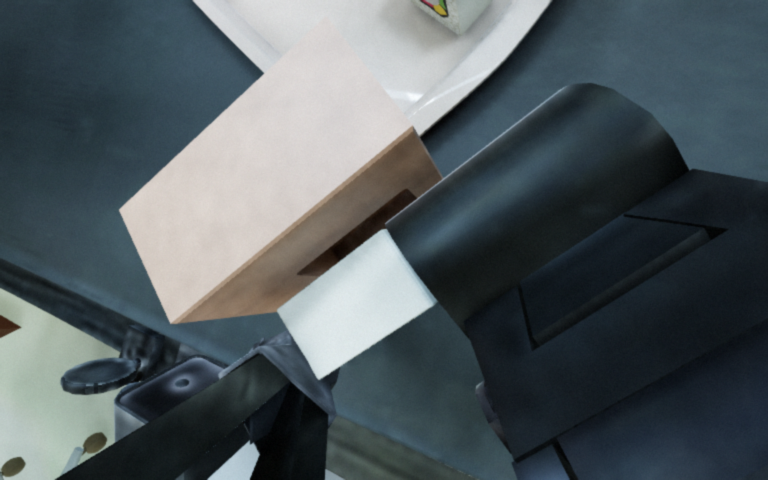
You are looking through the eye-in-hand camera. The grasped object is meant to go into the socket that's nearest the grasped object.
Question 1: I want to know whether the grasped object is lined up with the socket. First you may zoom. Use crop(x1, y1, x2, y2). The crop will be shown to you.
crop(150, 60, 510, 420)
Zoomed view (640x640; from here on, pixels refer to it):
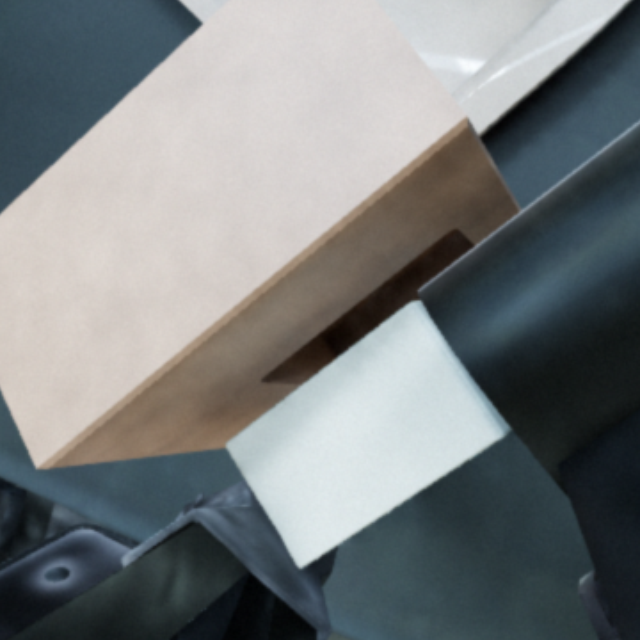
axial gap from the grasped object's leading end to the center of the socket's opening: 4.1 mm
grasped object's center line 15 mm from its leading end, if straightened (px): (412, 438)
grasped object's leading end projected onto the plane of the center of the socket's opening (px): (351, 342)
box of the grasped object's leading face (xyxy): [219, 295, 480, 444]
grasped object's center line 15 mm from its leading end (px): (413, 438)
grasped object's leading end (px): (363, 361)
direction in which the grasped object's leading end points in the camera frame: [-0.55, -0.82, 0.16]
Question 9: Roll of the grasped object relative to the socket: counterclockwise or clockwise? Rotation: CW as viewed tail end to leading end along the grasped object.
counterclockwise
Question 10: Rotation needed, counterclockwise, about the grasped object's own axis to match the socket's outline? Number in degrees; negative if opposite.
-7
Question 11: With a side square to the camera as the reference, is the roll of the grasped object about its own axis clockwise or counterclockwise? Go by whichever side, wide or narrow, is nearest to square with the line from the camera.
counterclockwise
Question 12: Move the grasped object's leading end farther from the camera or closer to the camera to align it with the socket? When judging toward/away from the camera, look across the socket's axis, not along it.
farther
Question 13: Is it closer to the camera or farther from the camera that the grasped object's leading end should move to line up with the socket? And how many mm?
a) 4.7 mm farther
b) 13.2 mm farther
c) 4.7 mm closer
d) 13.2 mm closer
a
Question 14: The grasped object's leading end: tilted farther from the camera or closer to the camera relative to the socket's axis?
closer
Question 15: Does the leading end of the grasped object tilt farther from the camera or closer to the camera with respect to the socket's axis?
closer
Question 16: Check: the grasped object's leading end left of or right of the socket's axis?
left
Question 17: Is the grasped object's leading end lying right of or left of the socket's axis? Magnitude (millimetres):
8.4 mm left
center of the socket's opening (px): (396, 321)
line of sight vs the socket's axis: 73°
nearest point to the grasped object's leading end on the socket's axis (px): (409, 340)
